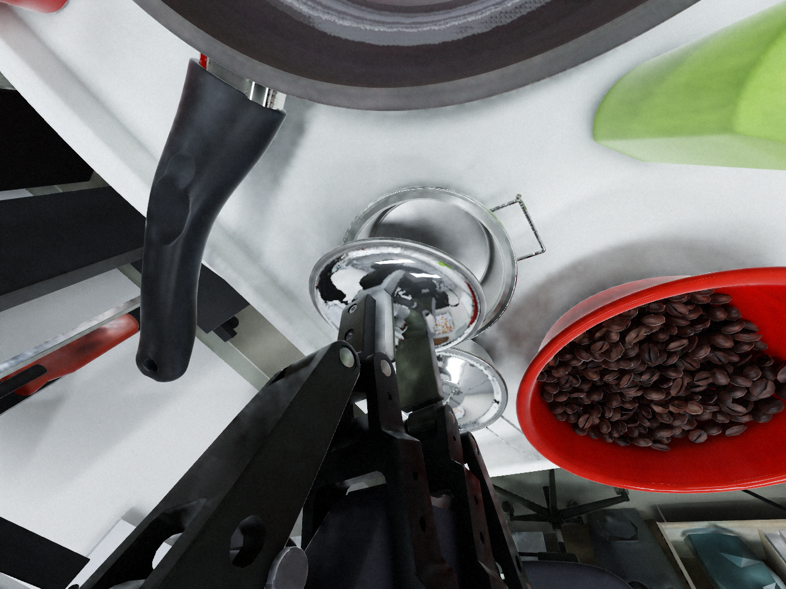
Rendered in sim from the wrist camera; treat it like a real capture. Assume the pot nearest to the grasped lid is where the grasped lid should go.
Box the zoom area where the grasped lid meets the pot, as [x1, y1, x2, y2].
[210, 100, 550, 440]
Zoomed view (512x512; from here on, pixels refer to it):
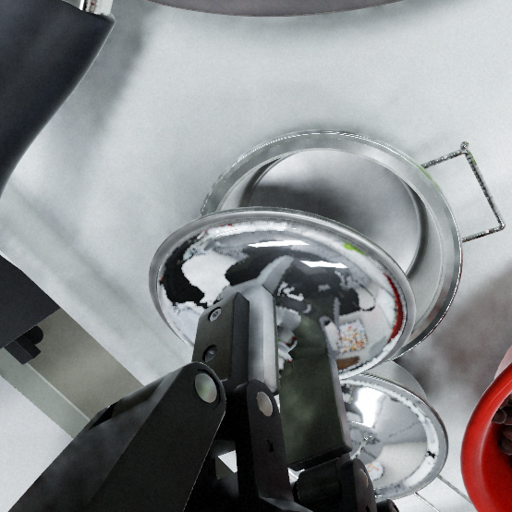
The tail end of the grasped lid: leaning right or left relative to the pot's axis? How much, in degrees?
right, 6.6 degrees
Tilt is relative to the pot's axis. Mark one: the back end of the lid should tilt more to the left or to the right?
left
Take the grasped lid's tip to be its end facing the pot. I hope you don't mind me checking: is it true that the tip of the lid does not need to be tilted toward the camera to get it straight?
Yes
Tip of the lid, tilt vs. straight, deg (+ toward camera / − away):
17.4°
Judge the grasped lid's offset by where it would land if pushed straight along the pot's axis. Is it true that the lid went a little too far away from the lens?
Yes
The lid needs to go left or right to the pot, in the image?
Right
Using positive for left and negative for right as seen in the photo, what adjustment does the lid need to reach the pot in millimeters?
-10 mm
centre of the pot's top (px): [318, 271]
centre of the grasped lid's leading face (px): [278, 312]
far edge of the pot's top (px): [287, 366]
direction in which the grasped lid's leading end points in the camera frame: [0.15, -0.75, 0.64]
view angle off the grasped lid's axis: 52.5 degrees
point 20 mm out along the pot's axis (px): [312, 297]
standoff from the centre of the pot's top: 17 mm
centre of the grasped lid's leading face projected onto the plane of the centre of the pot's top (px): [286, 289]
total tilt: 18.6 degrees
